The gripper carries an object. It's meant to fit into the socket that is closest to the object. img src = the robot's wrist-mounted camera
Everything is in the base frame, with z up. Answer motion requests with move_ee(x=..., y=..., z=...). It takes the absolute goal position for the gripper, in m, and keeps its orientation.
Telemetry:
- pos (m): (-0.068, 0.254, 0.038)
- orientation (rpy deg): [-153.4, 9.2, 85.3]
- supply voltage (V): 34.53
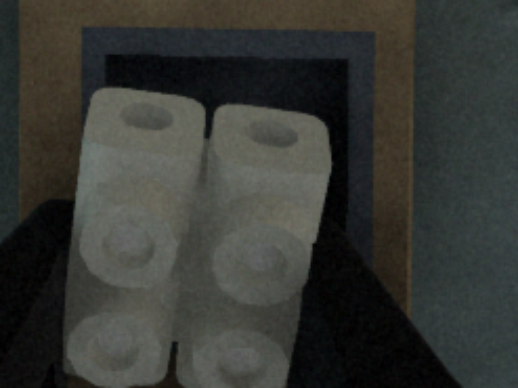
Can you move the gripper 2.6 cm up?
move_ee(x=-0.068, y=0.254, z=0.064)
